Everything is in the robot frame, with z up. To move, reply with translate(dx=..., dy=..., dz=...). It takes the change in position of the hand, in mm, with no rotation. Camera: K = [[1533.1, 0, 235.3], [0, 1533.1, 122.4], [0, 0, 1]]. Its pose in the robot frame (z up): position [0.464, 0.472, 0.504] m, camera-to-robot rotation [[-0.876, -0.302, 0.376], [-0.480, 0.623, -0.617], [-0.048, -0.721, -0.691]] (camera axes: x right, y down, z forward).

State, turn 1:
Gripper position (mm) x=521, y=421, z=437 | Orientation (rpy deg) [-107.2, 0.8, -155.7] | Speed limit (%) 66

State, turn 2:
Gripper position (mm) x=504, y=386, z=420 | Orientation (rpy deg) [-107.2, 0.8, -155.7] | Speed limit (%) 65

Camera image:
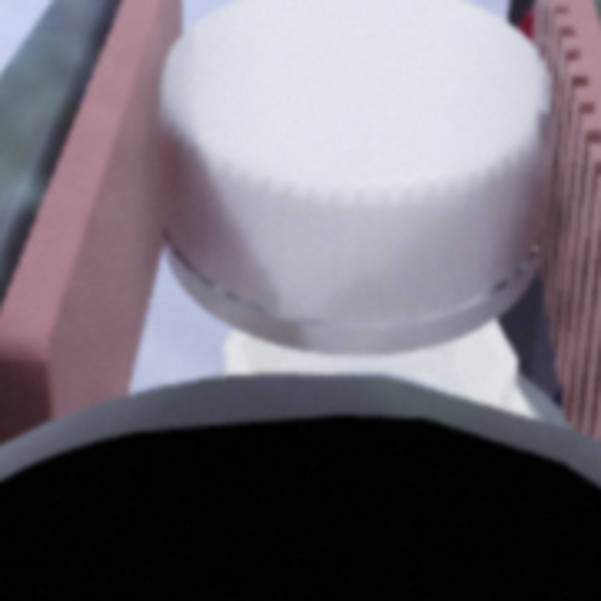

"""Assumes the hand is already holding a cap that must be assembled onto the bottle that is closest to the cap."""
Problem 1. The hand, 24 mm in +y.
translate(dx=0, dy=24, dz=0)
